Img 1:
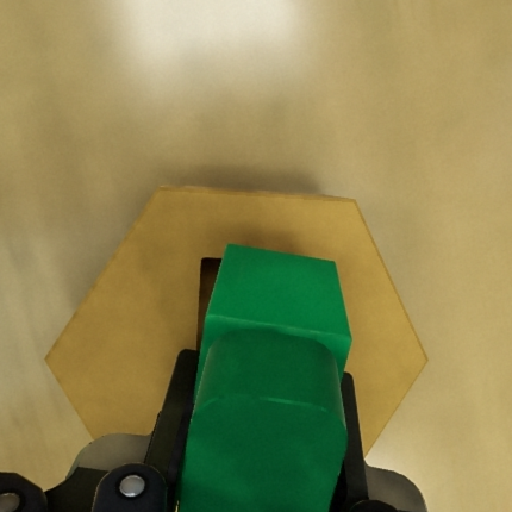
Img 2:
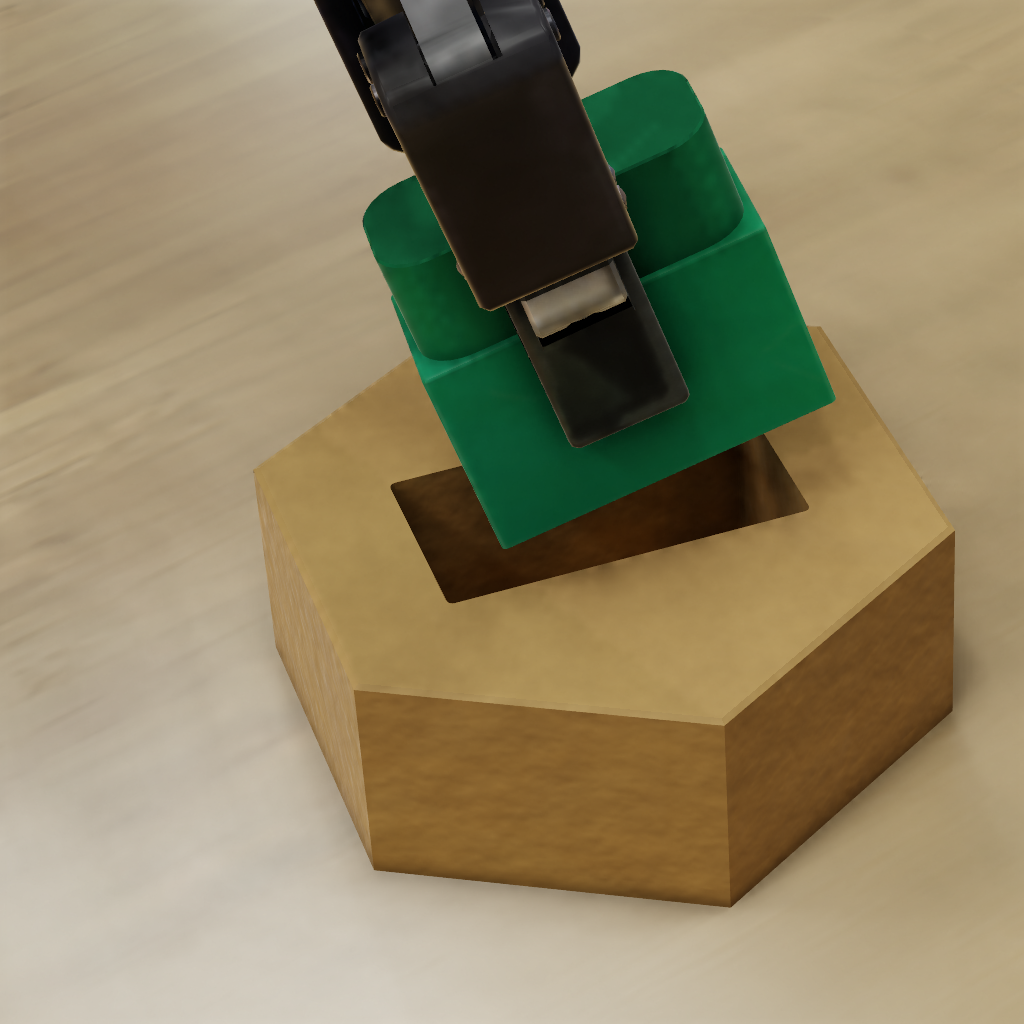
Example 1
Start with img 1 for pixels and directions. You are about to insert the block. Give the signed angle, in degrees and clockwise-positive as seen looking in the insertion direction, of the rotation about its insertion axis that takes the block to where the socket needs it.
-5°
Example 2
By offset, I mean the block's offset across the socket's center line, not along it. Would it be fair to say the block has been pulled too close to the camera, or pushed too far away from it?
pulled
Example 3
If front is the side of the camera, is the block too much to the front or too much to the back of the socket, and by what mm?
Too much to the front, 8.1 mm.
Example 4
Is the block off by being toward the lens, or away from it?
Toward the lens, 8.1 mm.
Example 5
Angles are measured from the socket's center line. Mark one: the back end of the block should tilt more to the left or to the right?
right
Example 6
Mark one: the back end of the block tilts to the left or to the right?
left
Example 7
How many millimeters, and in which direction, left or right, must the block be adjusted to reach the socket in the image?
5.2 mm, left
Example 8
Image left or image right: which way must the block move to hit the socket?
Image left
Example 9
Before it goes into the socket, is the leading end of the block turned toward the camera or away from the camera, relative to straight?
toward
